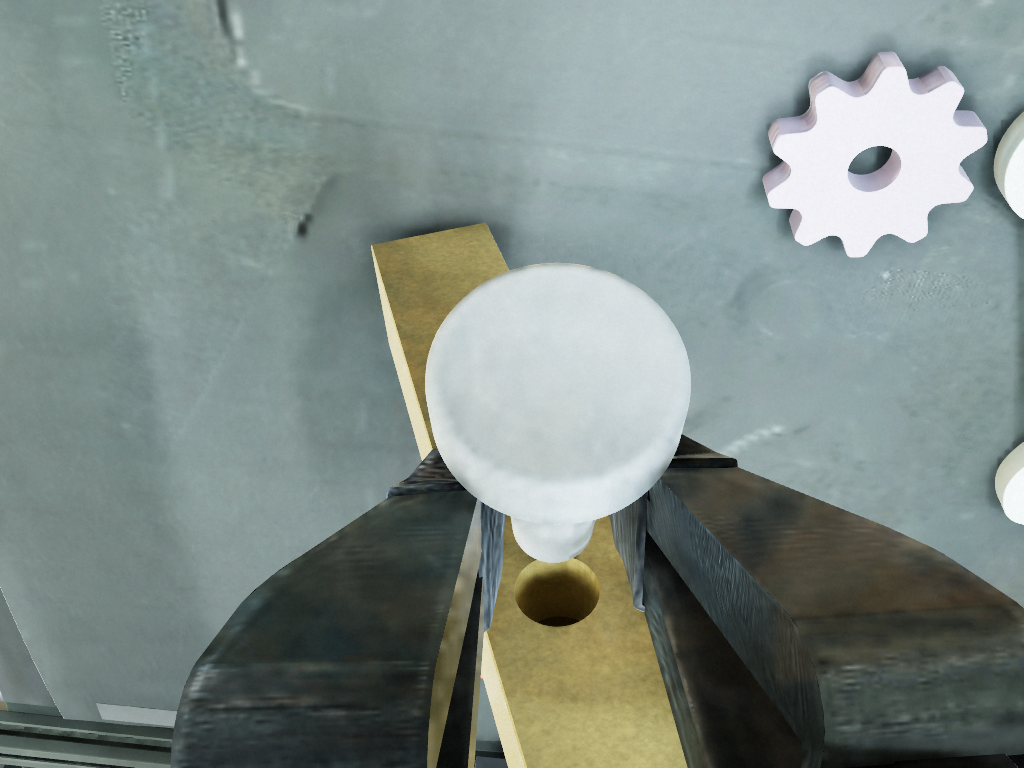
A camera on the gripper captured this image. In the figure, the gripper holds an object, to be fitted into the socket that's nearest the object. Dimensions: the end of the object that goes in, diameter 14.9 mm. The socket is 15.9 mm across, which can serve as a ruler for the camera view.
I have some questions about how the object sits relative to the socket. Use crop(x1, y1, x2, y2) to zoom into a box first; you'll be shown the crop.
crop(330, 230, 860, 760)
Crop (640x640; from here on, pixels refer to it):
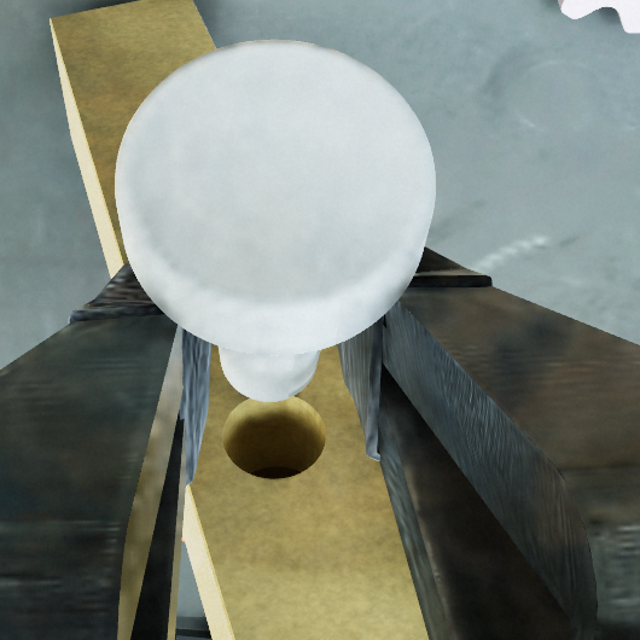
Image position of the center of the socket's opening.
x=273, y=434
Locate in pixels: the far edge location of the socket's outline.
x=272, y=393
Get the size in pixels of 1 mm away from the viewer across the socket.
5.4
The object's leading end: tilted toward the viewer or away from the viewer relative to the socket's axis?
away
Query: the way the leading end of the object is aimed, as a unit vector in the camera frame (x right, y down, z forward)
[0.03, 0.47, 0.88]
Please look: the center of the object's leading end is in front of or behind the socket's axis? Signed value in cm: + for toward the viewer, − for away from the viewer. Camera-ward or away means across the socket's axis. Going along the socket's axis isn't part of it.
0.04
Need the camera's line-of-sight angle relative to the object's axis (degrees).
19
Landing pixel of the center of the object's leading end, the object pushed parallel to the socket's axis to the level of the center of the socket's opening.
x=272, y=436
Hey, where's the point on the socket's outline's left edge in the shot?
x=222, y=436
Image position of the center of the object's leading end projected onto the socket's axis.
x=270, y=353
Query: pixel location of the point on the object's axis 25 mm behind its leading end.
x=271, y=286
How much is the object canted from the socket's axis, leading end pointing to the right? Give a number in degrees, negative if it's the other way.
-1
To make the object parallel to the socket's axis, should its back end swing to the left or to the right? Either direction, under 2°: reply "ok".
ok
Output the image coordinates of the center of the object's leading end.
x=268, y=355
